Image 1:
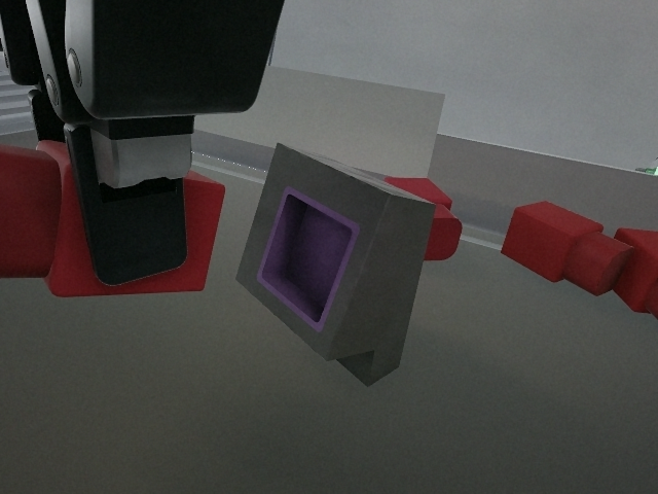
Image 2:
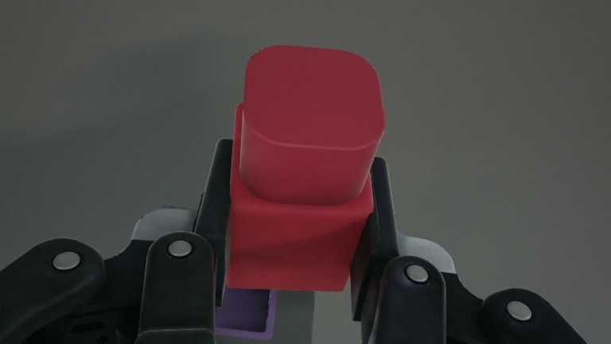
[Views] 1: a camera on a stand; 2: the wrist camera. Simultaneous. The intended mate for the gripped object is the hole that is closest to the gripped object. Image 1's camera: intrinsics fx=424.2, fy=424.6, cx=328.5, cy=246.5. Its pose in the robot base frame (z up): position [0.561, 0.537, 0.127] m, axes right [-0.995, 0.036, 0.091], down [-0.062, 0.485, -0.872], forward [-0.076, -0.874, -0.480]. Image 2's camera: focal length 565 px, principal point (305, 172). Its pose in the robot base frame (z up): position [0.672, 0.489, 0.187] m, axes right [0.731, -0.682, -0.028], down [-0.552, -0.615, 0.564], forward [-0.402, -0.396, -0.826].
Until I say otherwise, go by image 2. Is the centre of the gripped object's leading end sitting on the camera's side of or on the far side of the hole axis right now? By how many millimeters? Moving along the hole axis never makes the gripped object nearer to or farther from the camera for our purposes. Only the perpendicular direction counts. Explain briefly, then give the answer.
Image 2: leading end at (285, 238), hole at (221, 278)
Image 1: leading end at (189, 224), hole at (302, 255)
Let g be the gap along the axis, d the offset away from image 2's camera, and s the offset to the right in image 2
s ≈ 18.3 mm
In image 2 it looks 10.4 mm out along the axis: 0.43 g + 0.9 d - 0.1 s = 10.4
In image 1 it looks 34.9 mm out along the axis: 0.72 g + 0.25 d + 0.64 s = 34.9
Solving: g = 33.0 mm, d = -2.2 mm
So: 2.2 mm to the camera's side

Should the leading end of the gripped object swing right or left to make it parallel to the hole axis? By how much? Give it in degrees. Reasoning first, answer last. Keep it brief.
Leading end at (285, 238)
50 mm back along its center line: (309, 118)
If it were straight, that would be at (306, 119)
The difference has a component of 2.9 px right
At about 4.74 px/mm, that's 2.9 / 4.74 = 0.6 mm
Its tail end leans asin(0.6 / 50) = 1° that way, so its leading end points left
So: 1° right

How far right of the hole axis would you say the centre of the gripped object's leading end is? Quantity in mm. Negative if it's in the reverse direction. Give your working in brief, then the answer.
Leading end at (285, 238), hole at (221, 278)
Gap along the axis ≈ 32.7 mm
Pushed straight in, it lands at (276, 288)
Its miss has a component of 56.3 px right
Scale that way ≈ 3.07 px/mm
Offset = 56.3 / 3.07 = 18.3 mm
So: 18.3

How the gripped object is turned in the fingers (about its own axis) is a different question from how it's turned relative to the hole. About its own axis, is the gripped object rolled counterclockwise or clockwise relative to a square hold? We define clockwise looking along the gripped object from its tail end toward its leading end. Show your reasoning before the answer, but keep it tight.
Across its leading end, its midline runs from (228, 235) to (341, 240)
Square in the fingers, that would run from (229, 231) to (341, 244)
So it's rolled about 5° counterclockwise
So: Counterclockwise

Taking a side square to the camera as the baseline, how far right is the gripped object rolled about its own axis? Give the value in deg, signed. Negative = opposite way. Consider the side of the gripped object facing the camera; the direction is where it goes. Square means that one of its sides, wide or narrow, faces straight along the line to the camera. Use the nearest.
10

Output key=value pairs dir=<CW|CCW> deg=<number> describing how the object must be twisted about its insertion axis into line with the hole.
dir=CW deg=5

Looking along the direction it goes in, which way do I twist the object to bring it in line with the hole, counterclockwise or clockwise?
Twist it 5° clockwise.
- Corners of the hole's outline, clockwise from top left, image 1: (288, 192), (353, 230), (318, 324), (260, 276)
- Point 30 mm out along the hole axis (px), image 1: (226, 253)
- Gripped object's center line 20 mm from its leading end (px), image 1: (121, 218)
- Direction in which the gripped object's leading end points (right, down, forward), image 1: [0.69, 0.03, 0.73]
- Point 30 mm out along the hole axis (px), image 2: (220, 231)
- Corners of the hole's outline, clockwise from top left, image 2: (180, 228), (277, 240), (265, 333), (158, 320)
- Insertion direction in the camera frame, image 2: [-0.12, 0.59, 0.80]
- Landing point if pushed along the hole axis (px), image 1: (272, 230)
